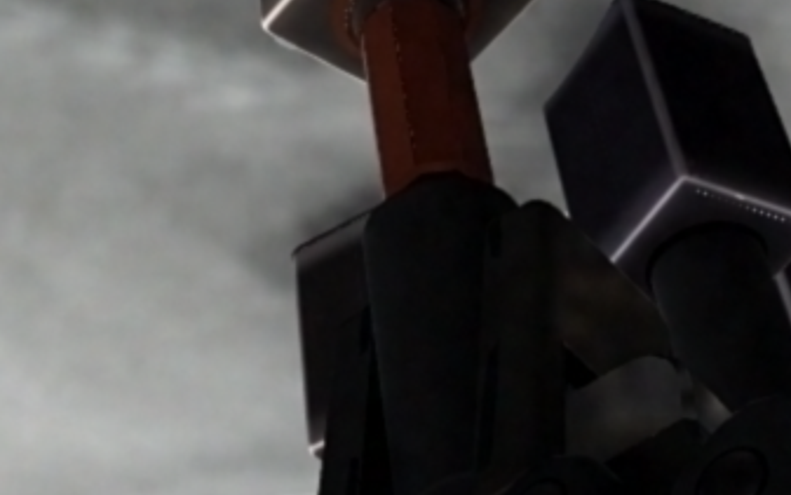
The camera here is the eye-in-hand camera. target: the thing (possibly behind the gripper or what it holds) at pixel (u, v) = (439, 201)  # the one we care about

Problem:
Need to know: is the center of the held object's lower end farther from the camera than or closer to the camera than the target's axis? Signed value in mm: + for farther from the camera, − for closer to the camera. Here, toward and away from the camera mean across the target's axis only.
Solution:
-2.9

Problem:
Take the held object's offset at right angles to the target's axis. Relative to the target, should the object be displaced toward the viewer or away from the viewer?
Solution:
Away from the viewer

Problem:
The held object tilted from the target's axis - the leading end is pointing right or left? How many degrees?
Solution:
0°

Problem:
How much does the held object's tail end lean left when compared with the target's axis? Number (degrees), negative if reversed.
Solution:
0

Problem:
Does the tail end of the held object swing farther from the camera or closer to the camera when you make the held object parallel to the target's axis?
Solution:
Closer

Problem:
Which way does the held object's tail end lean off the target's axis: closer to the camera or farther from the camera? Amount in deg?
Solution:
Farther, 3°

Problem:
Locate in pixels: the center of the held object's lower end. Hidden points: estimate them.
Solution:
[442, 230]

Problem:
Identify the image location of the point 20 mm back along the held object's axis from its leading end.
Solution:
[469, 386]

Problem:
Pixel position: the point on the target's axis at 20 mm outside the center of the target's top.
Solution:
[464, 343]

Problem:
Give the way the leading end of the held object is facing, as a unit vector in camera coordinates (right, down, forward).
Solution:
[-0.15, -0.70, 0.70]

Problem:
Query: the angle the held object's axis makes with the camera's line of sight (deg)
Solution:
50°

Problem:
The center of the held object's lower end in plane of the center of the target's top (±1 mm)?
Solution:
No

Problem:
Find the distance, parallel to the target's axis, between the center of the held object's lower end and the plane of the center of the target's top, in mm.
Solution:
7.1 mm

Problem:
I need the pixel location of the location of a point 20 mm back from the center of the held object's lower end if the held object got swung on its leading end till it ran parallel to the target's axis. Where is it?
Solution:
[468, 381]

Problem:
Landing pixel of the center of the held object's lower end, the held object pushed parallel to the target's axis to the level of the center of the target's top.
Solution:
[434, 182]
